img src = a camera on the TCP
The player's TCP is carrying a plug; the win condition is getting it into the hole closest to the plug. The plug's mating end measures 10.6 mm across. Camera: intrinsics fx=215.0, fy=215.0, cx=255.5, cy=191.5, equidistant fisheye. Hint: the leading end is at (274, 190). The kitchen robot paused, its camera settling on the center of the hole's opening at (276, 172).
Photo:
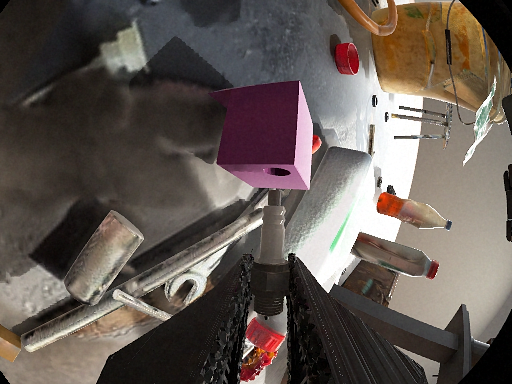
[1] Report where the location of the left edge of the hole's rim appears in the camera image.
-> (263, 170)
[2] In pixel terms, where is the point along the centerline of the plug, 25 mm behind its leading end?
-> (272, 246)
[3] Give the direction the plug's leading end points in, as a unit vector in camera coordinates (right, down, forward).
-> [0.05, -0.99, 0.10]
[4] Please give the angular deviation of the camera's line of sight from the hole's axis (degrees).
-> 73 degrees
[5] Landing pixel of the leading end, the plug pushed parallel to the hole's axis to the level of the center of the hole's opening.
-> (276, 174)
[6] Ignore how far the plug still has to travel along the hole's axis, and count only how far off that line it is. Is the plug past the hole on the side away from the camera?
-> Yes
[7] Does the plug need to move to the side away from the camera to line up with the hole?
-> No
